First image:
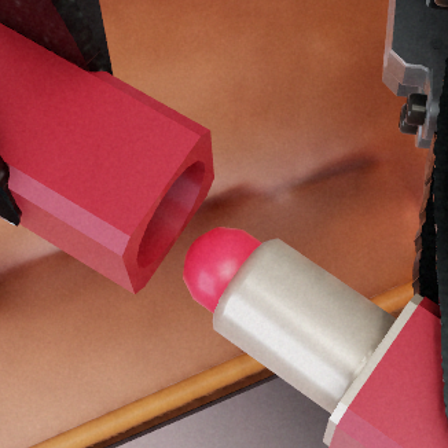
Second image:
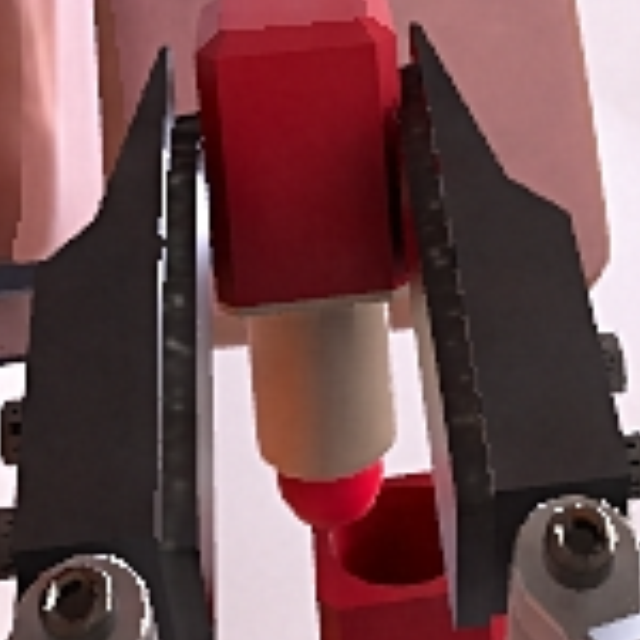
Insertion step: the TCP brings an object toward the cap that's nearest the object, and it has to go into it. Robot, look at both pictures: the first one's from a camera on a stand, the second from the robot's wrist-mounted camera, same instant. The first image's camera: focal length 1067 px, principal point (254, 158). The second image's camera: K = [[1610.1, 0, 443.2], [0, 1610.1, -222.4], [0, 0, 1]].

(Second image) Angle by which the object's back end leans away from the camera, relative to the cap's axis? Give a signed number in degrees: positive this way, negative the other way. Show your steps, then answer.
Leading end at (333, 515)
50 mm back along its center line: (299, 86)
If it were straight, that would be at (293, 101)
The difference has a component of 15.2 px further from the camera
At about 3.84 px/mm, that's 15.2 / 3.84 = 4.0 mm
Its back end leans asin(4.0 / 50) = 5° that way, so its leading end points nearer to the camera
So: 5
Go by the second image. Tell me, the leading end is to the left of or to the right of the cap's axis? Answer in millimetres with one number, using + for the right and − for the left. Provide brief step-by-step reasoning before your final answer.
Leading end at (333, 515), cap at (404, 533)
Gap along the axis ≈ 3.3 mm
Pushed straight in, it lands at (336, 541)
Its miss has a component of 68.3 px to the left
Scale that way ≈ 8.93 px/mm
Offset = 68.3 / 8.93 = 7.6 mm
So: -7.6
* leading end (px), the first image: (193, 247)
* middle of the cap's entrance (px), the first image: (171, 214)
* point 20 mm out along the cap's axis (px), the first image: (298, 289)
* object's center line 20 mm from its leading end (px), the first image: (310, 328)
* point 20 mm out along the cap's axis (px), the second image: (390, 375)
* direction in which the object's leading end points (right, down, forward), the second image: [0.06, 0.99, 0.15]
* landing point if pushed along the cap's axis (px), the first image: (174, 235)
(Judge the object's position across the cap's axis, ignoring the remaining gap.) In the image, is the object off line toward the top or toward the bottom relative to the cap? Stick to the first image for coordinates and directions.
Toward the bottom
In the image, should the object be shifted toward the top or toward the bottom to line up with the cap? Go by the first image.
Toward the top
